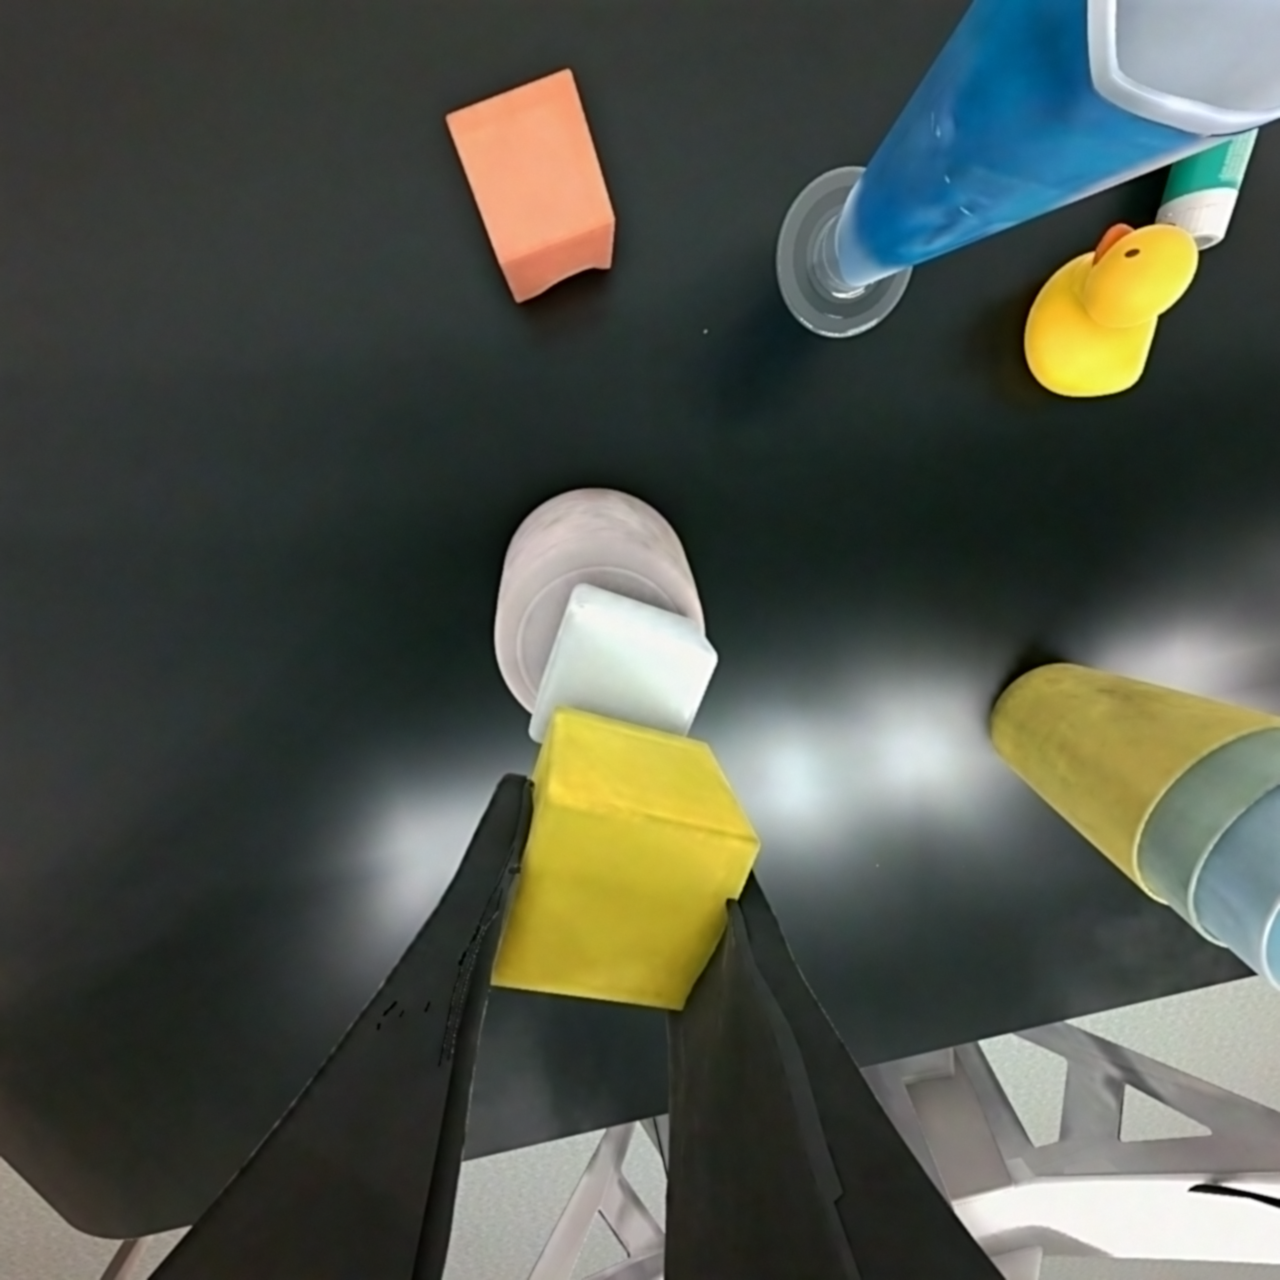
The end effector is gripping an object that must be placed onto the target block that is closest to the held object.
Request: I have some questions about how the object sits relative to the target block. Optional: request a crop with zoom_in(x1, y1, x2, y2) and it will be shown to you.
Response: zoom_in(330, 590, 890, 1150)
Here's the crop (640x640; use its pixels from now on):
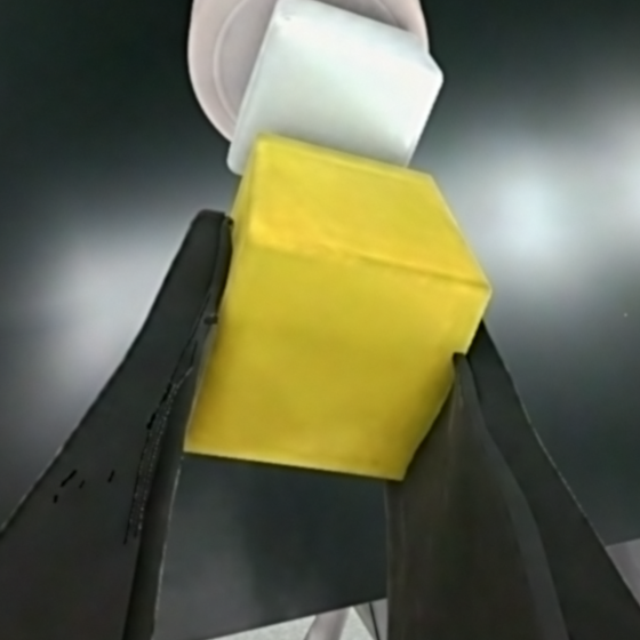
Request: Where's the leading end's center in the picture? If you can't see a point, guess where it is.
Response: (319, 232)
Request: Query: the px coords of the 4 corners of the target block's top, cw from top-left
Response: (278, 21), (448, 76), (386, 218), (225, 175)
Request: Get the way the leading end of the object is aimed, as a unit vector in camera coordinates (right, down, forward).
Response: [-0.12, -0.27, 0.96]
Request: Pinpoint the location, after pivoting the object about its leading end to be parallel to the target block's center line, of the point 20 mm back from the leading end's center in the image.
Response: (323, 308)
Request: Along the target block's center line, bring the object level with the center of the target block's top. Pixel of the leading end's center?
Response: (318, 223)
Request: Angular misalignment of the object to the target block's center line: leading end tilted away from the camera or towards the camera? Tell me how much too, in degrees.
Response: 3 degrees away
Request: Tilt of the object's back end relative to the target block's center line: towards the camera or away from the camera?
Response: Towards
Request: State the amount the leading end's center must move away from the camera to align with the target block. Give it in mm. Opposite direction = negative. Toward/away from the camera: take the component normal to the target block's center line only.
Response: -20.4
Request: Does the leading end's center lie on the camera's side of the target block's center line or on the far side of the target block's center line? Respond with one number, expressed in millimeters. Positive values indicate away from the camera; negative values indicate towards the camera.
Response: 20.4
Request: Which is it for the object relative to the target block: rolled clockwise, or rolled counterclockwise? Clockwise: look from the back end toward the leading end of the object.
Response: Counterclockwise
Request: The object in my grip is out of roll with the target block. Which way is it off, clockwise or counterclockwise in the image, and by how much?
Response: Counterclockwise, by 2°.
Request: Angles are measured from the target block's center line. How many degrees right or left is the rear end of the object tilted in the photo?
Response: 2° right.
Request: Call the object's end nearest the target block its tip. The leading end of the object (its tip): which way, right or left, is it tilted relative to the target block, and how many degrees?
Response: Left, 2°
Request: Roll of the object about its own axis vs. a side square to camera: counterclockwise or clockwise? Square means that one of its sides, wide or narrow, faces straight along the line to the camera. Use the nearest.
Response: Clockwise
